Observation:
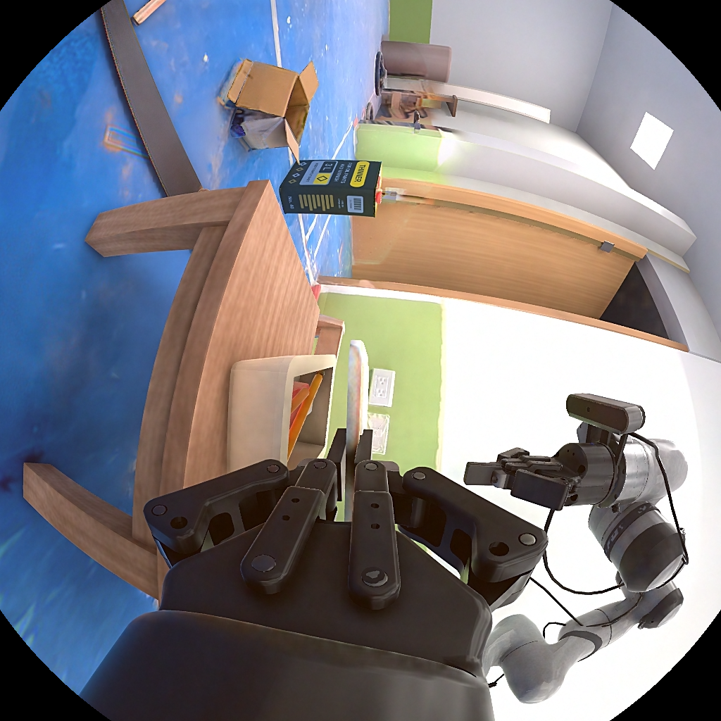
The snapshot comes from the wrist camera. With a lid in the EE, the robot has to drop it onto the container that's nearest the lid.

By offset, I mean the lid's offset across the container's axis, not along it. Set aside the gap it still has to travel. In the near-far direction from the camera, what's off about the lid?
It's too near the camera.
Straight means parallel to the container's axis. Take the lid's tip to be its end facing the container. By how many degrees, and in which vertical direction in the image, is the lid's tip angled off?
6° down
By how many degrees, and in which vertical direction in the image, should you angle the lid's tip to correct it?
6° up
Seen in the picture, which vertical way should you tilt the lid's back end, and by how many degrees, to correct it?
Down, 6°
